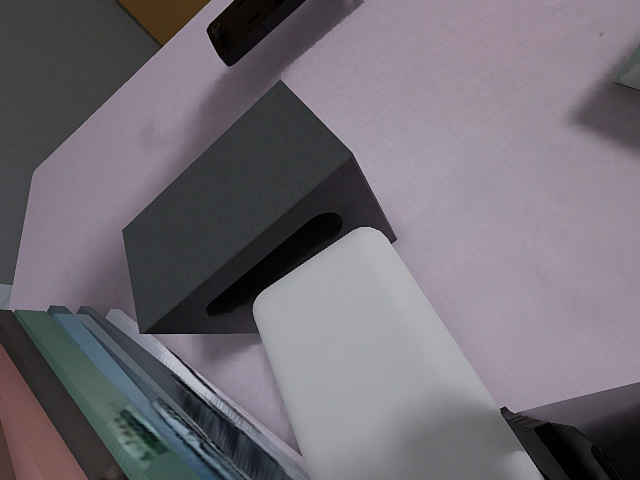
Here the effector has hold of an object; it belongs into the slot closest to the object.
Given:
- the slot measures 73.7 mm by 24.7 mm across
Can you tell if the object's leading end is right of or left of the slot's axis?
right
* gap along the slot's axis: 3 mm
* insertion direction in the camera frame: [-0.49, -0.72, 0.49]
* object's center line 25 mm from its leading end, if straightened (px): (337, 308)
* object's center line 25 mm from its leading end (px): (333, 312)
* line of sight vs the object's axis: 69.2°
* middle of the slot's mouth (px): (275, 269)
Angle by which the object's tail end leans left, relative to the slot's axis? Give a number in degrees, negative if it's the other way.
4.8
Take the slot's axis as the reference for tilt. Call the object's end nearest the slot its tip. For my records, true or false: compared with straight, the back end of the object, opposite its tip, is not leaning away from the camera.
False
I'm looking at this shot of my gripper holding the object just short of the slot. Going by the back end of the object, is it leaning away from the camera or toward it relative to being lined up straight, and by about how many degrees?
Away from the camera, 6.1°
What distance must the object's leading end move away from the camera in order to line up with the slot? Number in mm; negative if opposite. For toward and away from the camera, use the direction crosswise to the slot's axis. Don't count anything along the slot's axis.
-4
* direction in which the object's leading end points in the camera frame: [-0.43, -0.81, 0.41]
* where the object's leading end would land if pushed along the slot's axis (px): (305, 256)
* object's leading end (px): (309, 262)
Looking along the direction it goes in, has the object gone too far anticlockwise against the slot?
Yes
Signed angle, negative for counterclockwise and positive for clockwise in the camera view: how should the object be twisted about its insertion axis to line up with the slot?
3.3°
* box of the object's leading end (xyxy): [254, 222, 366, 294]
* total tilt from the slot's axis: 7.7°
